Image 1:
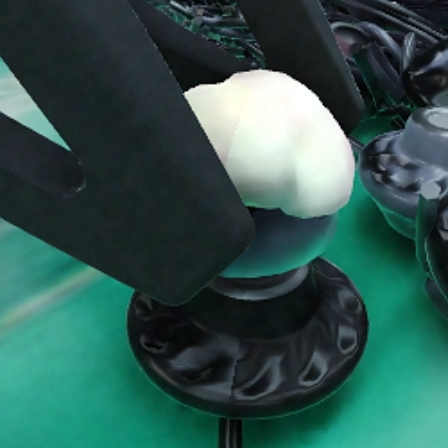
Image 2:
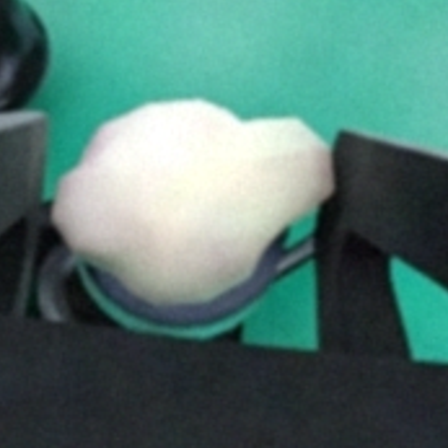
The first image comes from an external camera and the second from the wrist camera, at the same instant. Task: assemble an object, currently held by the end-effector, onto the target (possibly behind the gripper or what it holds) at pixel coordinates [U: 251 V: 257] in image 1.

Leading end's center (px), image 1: (241, 215)
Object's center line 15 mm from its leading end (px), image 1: (241, 108)
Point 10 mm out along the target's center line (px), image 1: (254, 203)
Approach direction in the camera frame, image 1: [0.06, 0.88, 0.47]
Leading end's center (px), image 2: (177, 240)
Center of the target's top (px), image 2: (105, 289)
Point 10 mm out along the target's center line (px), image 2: (106, 261)
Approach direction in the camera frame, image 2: [-0.12, 0.43, 0.90]
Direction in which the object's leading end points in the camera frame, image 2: [-0.11, 0.41, 0.90]
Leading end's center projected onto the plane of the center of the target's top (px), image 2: (168, 279)
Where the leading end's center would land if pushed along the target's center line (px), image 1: (237, 293)
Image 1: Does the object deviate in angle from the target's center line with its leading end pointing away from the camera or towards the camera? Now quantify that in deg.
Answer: Towards, 1°
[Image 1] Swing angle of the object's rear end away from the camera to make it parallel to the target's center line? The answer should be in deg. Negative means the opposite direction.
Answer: -1
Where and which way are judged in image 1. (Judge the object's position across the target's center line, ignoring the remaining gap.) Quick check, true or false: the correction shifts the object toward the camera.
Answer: False
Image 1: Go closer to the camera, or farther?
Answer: Farther.
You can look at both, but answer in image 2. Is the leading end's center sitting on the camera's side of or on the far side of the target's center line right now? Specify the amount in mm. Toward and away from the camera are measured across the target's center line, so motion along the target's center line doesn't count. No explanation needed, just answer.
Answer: Far side, 2.7 mm
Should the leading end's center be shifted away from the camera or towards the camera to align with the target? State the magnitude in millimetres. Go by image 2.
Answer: Towards, 2.7 mm
